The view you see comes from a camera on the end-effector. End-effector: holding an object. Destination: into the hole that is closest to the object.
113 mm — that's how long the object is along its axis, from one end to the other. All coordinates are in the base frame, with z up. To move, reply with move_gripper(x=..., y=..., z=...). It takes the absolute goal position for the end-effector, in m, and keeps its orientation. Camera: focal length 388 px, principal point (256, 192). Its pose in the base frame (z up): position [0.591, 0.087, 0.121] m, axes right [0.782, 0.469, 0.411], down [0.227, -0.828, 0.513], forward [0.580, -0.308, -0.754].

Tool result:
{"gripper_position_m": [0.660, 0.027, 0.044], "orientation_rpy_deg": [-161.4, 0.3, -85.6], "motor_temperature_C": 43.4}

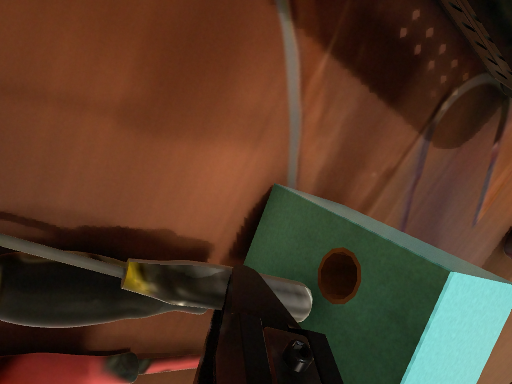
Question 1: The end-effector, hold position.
move_gripper(x=0.660, y=0.027, z=0.044)
